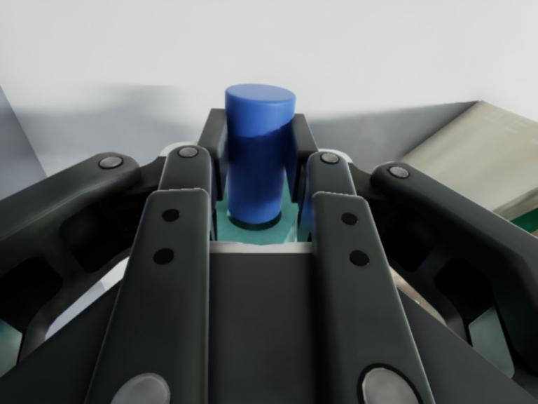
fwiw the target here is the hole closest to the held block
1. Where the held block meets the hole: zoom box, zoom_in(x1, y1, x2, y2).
zoom_in(140, 90, 400, 350)
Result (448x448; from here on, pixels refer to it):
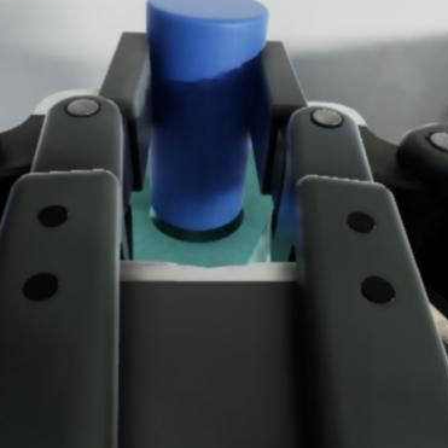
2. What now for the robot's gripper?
It's lined up and straight, so push it straight in.
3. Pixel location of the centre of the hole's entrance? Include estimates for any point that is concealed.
x=197, y=211
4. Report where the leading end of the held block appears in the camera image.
x=196, y=201
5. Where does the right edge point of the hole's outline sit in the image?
x=243, y=212
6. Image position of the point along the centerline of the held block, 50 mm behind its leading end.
x=206, y=45
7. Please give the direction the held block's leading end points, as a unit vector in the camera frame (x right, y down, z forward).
[-0.08, 0.79, 0.60]
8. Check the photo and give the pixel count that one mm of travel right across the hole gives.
3.1
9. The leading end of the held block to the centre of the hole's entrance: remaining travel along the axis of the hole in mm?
3.9 mm
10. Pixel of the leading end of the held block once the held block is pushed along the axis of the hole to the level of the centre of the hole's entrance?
x=196, y=210
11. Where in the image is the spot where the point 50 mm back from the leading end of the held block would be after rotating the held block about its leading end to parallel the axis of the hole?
x=202, y=43
